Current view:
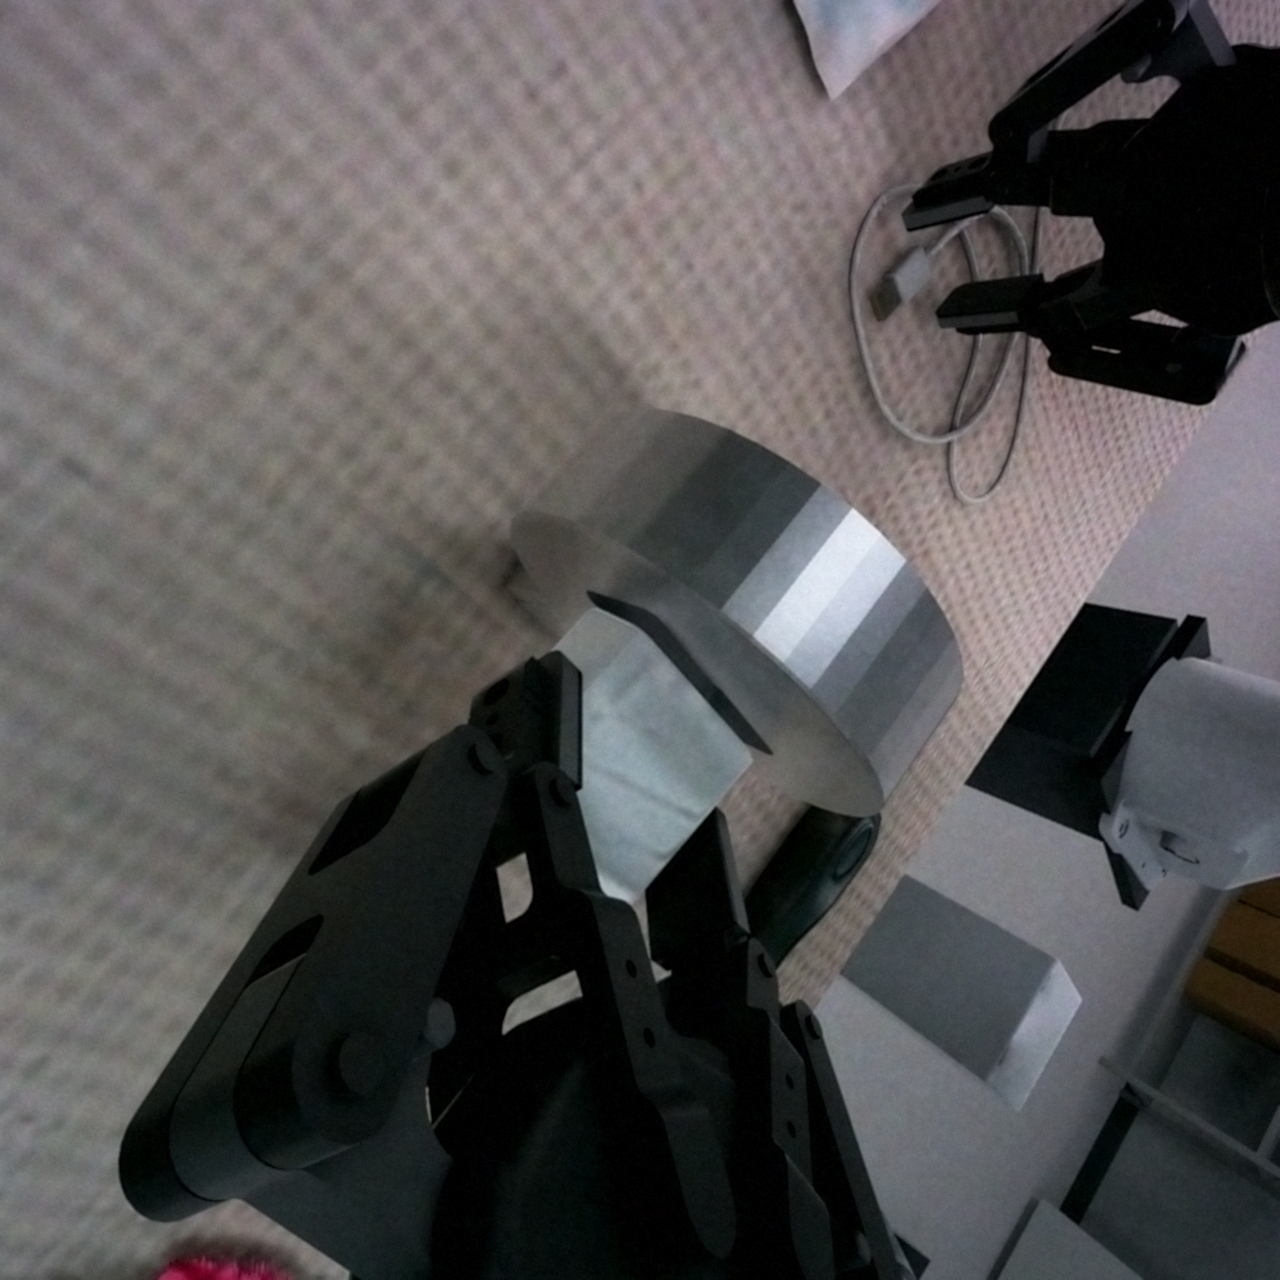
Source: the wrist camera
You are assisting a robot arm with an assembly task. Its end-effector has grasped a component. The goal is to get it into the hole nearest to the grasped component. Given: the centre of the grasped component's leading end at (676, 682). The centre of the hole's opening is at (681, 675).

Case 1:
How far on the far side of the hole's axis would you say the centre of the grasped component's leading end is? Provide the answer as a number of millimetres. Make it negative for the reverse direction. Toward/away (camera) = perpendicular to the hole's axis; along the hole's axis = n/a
-1.3
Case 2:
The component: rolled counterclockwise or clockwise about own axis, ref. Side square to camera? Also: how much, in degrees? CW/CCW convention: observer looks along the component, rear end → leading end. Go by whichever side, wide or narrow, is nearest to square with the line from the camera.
clockwise, 35.0°
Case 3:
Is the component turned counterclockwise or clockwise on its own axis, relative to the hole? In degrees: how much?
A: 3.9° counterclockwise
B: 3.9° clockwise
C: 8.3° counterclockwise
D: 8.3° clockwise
A
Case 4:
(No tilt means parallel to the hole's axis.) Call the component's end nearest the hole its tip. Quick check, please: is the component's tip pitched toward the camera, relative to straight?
Yes
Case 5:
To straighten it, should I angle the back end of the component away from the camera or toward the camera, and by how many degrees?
Toward the camera, 3.5 degrees
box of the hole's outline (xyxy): [578, 586, 780, 761]
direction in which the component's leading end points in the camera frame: [0.66, -0.73, 0.17]
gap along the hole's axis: 2.5 mm
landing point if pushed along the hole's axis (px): (682, 674)
